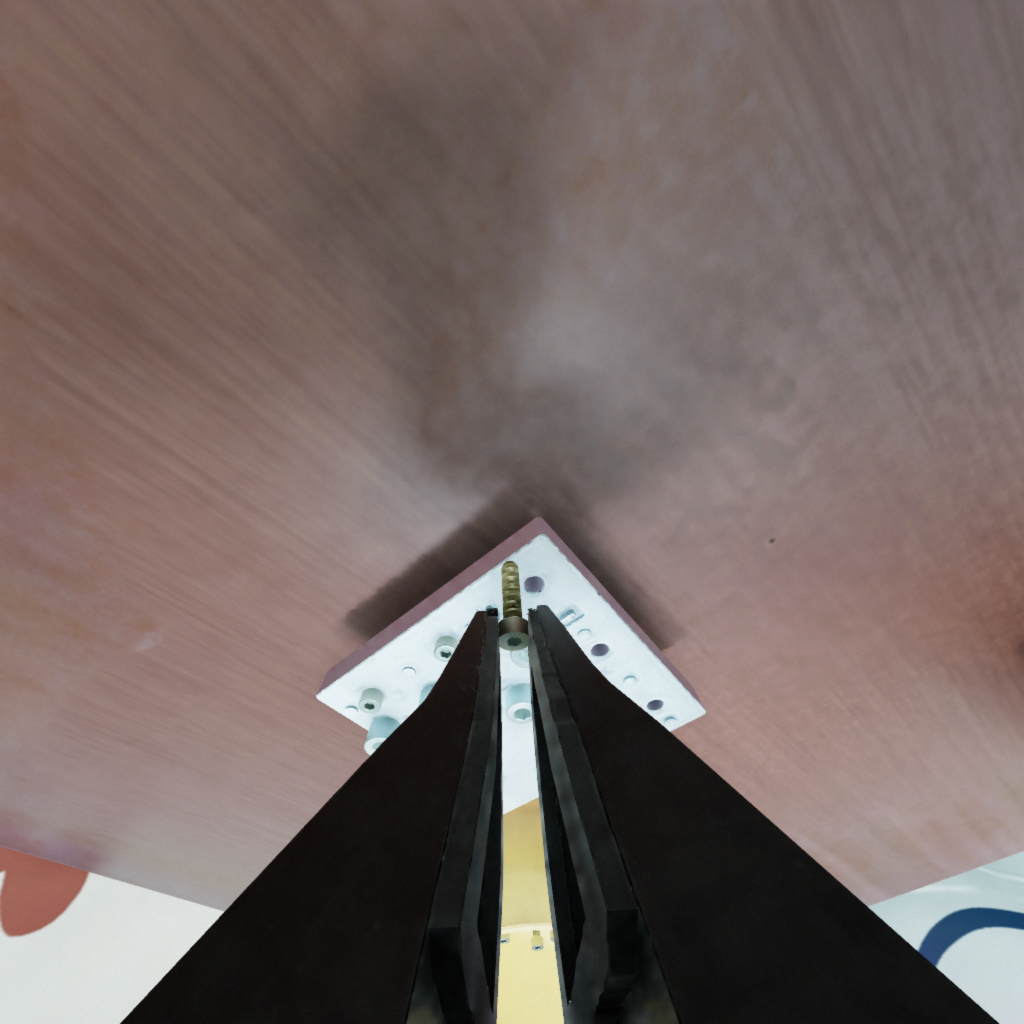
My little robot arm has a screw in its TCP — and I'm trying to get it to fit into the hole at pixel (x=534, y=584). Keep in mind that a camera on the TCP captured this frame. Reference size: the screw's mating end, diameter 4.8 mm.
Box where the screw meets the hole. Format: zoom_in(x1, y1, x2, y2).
zoom_in(370, 420, 640, 690)
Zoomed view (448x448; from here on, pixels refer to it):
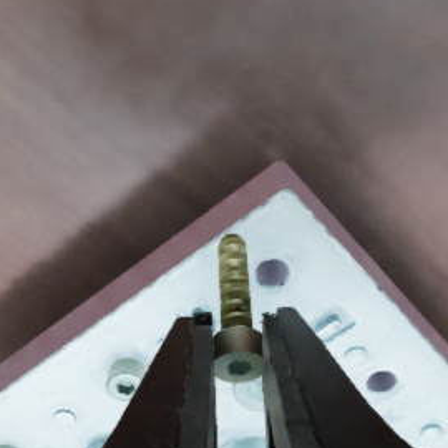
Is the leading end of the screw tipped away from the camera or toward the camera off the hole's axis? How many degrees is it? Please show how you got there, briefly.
Leading end at (231, 240)
20 mm back along its center line: (237, 340)
If it were straight, that would be at (236, 319)
The difference has a component of 24.0 px away from the camera
At about 5.27 px/mm, that's 24.0 / 5.27 = 4.6 mm
Its back end leans asin(4.6 / 20) = 13° that way, so its leading end points toward the camera
Final answer: 13 deg toward
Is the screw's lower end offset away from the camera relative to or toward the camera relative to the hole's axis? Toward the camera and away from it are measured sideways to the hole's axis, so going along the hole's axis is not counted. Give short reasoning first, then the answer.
Leading end at (231, 240), hole at (272, 273)
Gap along the axis ≈ 11.3 mm
Pushed straight in, it lands at (229, 205)
Its miss has a component of 71.7 px toward the camera
Scale that way ≈ 4.32 px/mm
Offset = 71.7 / 4.32 = 16.6 mm
Final answer: toward
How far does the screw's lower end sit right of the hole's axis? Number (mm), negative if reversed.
-6.8
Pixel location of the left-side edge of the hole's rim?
(255, 275)
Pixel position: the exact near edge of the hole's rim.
(271, 260)
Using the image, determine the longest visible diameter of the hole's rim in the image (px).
33
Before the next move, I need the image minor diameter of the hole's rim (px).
26
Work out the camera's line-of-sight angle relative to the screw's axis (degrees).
48
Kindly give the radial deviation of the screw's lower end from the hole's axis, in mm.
18.0
